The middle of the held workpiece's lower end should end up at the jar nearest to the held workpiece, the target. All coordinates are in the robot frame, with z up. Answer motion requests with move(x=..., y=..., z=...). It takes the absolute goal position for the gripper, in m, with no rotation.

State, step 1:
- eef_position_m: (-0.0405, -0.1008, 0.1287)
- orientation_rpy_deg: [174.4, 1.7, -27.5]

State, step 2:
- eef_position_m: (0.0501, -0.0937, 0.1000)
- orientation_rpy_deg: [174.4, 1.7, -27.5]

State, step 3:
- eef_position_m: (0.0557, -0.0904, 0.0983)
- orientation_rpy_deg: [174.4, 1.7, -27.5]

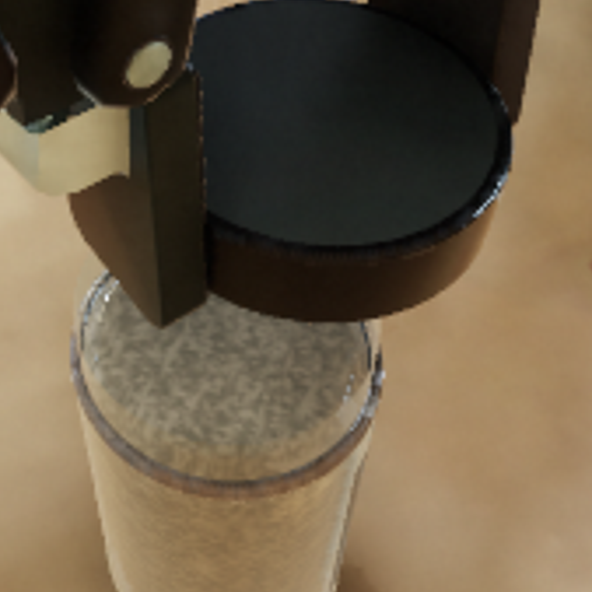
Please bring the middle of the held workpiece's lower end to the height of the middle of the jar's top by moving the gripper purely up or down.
move(x=0.0557, y=-0.0904, z=0.0843)
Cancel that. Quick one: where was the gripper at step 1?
(-0.0405, -0.1008, 0.1287)
